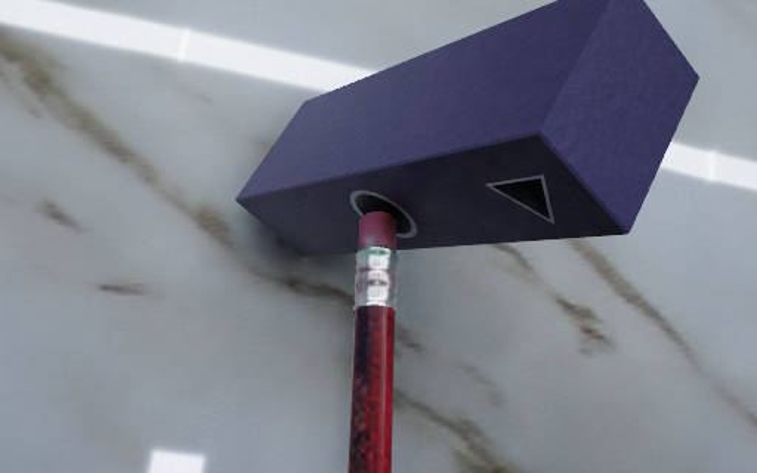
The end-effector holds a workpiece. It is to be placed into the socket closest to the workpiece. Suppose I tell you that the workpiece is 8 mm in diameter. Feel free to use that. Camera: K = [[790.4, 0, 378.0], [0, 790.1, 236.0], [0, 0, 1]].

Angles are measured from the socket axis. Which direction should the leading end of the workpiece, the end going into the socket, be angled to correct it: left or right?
right
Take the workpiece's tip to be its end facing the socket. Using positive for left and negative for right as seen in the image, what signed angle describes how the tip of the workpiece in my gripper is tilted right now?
26.2°
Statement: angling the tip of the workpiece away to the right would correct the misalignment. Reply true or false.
true
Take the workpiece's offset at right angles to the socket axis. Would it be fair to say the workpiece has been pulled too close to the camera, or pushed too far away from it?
pulled
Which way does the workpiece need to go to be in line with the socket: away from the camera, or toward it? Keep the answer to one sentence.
It needs to go away from the camera.
